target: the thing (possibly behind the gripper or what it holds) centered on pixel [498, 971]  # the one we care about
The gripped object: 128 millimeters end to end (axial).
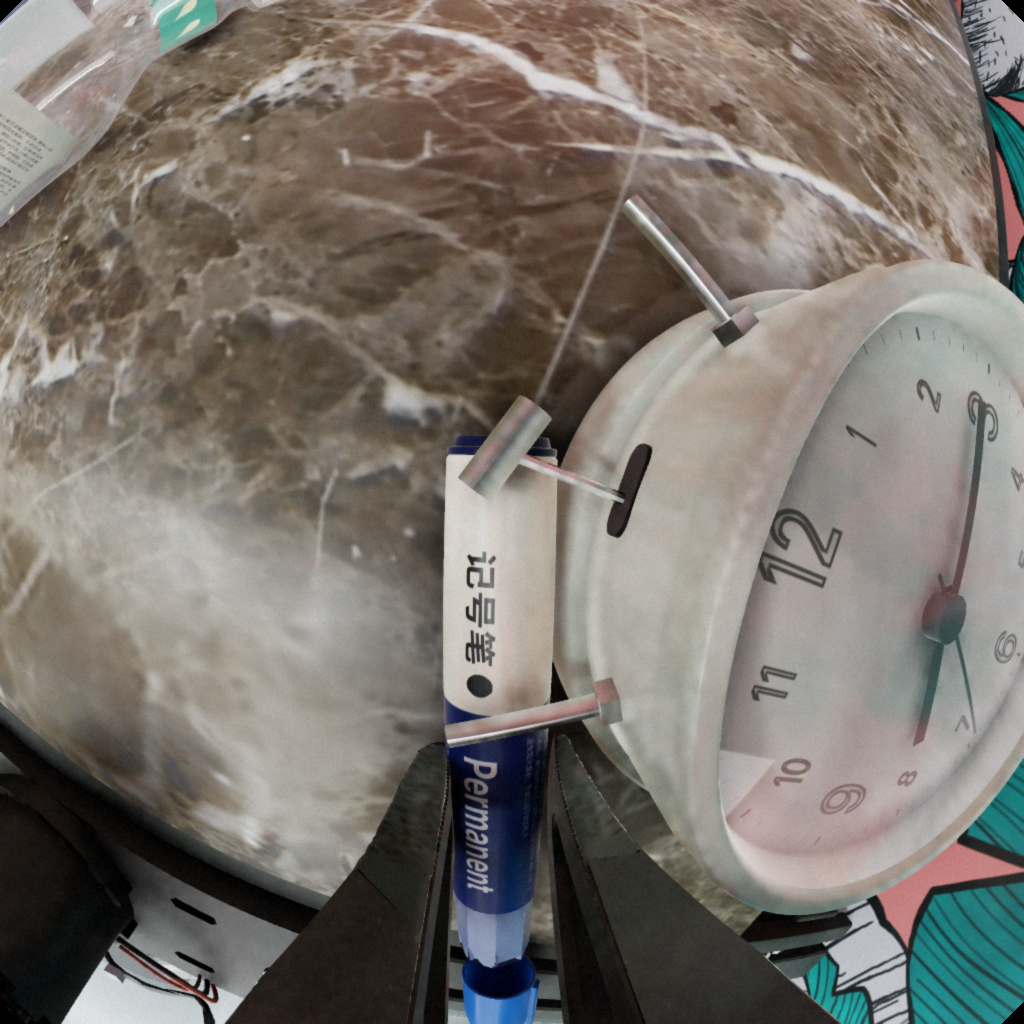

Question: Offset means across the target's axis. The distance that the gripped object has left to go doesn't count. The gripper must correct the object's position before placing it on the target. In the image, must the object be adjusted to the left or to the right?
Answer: To the right
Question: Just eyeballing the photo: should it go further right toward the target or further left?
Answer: It should go further right.
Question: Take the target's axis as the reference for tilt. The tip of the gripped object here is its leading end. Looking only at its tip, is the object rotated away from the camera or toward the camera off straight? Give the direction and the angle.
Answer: Away from the camera, 3°
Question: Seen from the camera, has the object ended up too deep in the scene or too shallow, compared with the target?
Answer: Too deep
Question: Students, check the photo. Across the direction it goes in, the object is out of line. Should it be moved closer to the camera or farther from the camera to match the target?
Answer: Closer
